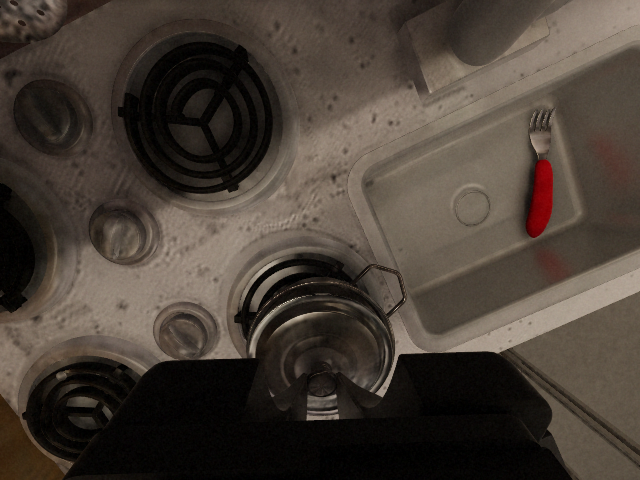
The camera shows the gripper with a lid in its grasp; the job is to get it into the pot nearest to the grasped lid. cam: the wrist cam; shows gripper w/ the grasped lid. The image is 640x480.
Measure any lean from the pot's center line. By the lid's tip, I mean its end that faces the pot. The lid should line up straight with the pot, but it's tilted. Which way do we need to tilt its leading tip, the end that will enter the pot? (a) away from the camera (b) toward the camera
a
